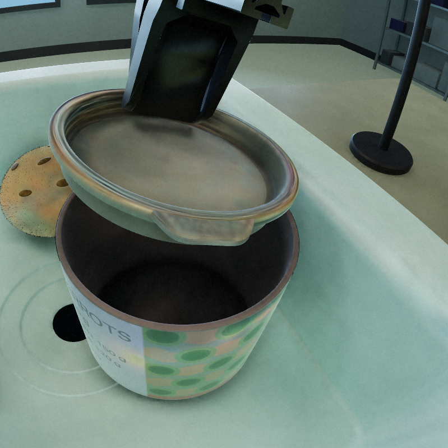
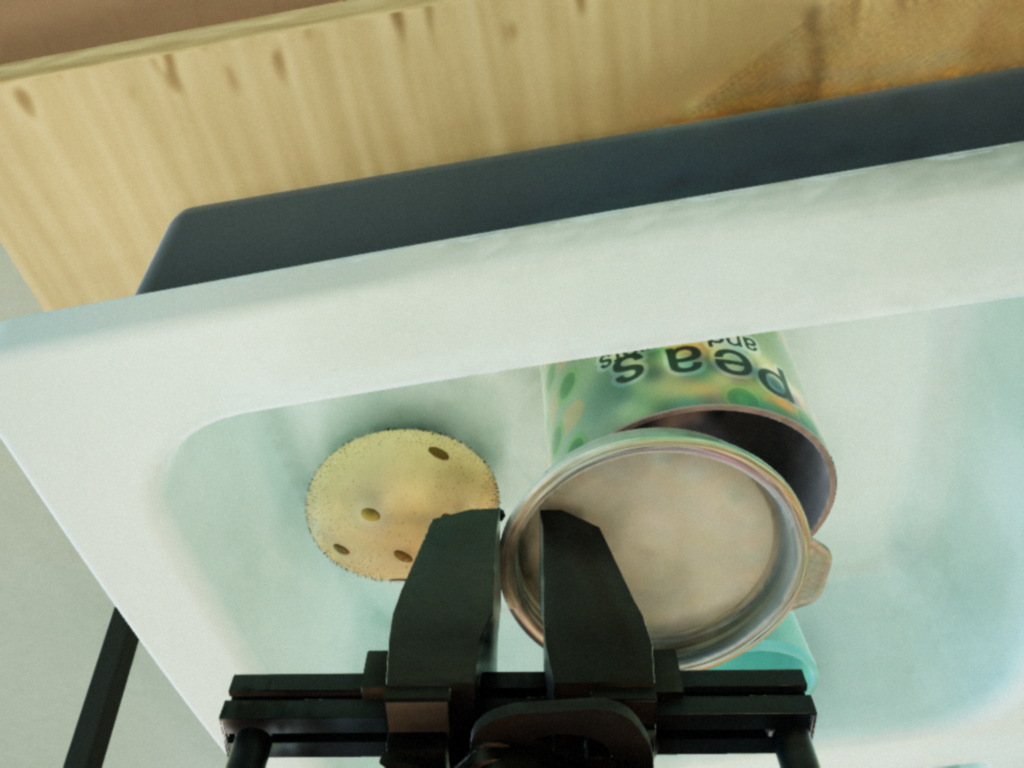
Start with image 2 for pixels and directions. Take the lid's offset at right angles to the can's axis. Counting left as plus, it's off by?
11 mm

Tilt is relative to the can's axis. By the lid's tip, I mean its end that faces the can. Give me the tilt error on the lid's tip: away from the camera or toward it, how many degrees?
Away from the camera, 12°
